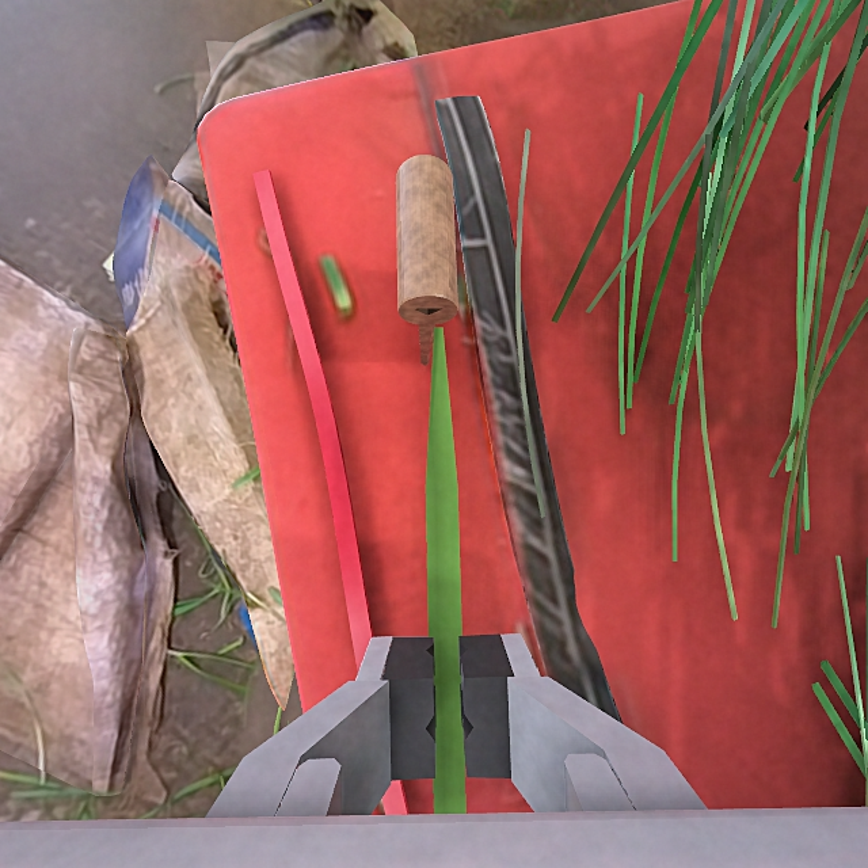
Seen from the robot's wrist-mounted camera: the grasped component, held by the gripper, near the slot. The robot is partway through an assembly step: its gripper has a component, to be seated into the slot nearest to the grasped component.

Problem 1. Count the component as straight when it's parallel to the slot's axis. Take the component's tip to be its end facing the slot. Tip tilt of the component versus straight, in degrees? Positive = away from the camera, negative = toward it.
-5°
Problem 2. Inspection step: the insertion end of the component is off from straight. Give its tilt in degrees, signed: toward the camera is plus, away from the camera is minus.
5°
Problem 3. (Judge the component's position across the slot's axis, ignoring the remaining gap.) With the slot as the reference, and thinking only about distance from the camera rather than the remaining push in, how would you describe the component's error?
Closer to the camera than the target
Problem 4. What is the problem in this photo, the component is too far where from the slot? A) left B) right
B
